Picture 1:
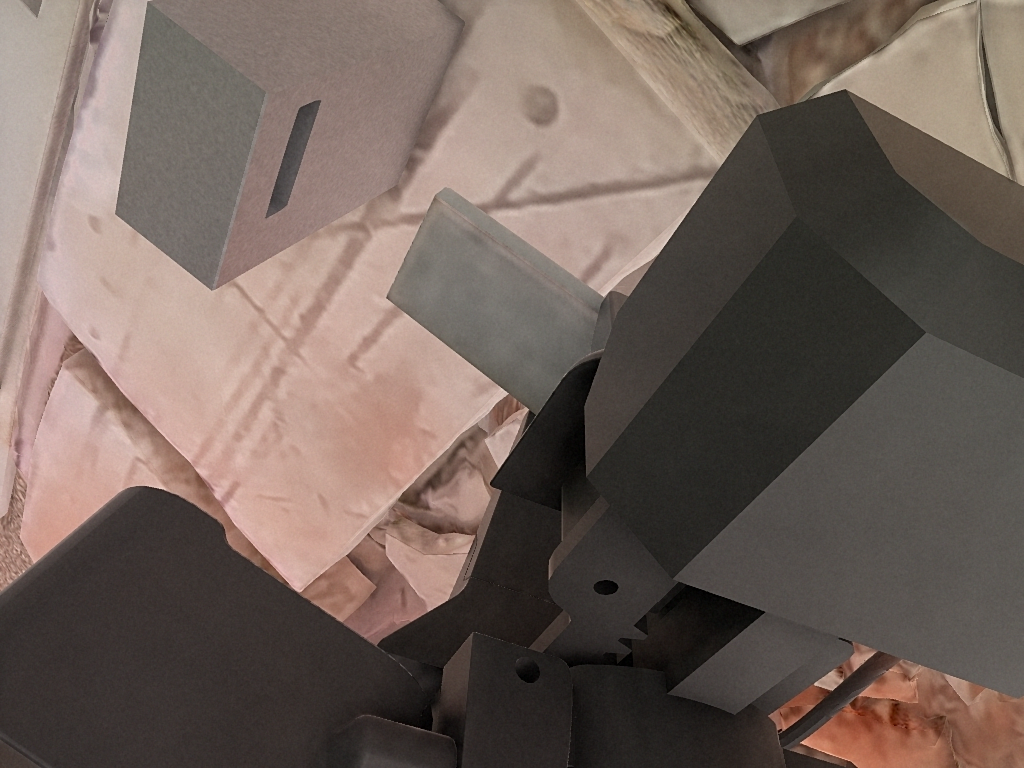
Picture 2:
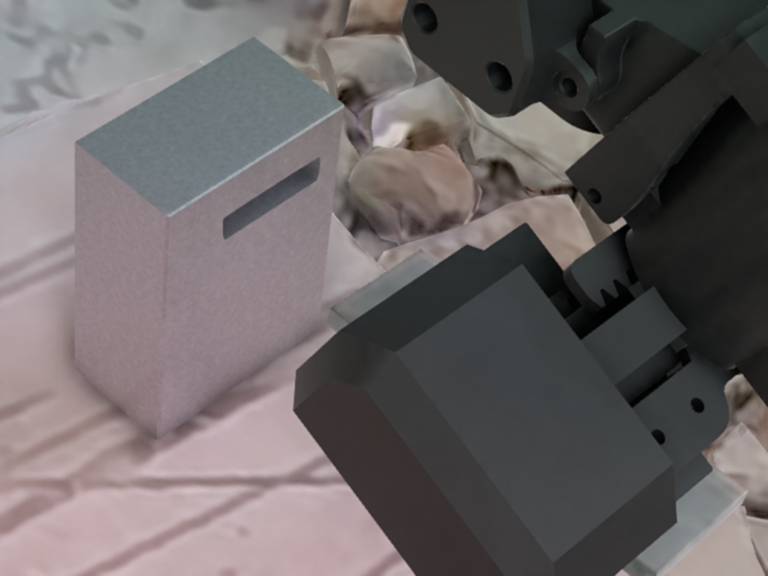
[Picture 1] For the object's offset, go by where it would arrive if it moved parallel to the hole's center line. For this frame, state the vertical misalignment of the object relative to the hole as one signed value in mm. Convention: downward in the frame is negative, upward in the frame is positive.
+2.3 mm

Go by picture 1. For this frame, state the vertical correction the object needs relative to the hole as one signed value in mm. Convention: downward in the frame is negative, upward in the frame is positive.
-2.3 mm

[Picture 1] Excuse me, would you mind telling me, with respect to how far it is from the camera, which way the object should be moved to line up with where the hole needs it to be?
Nearer the camera

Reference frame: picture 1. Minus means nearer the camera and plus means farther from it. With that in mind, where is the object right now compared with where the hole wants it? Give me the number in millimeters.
+2.3 mm

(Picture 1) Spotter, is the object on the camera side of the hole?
No
